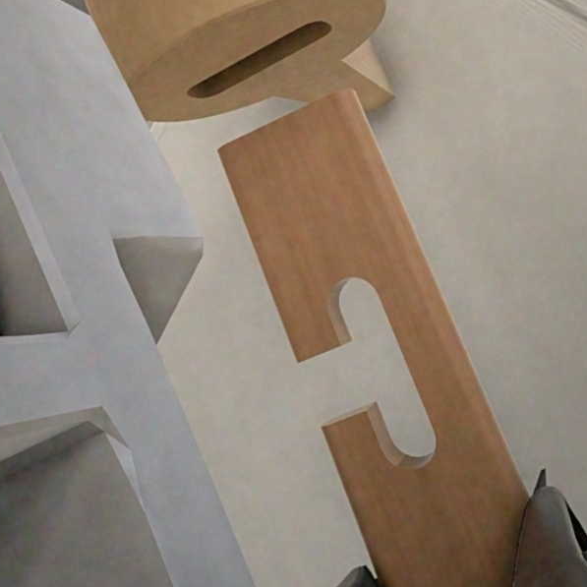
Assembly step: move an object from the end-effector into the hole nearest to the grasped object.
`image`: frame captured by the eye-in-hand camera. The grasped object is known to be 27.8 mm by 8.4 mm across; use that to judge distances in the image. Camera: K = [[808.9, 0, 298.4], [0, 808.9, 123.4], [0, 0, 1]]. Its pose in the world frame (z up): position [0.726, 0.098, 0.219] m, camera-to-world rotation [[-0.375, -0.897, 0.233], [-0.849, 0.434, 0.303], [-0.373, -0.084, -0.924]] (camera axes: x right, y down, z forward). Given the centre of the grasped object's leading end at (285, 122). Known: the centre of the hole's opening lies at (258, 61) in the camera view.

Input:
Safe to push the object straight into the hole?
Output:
Not yet. Roll the object 6° counterclockwise, as seen from its tail end. Then guide it straight in.
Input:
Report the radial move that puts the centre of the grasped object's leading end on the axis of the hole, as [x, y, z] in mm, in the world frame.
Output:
[0.0, 0.2, 0.5]
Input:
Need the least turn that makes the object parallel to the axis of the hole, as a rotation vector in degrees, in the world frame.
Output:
[0, -1, 0]
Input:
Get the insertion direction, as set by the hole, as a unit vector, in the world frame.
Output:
[1.00, 0.00, 0.00]
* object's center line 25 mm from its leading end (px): (336, 249)
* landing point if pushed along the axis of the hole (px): (260, 61)
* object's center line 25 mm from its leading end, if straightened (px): (338, 248)
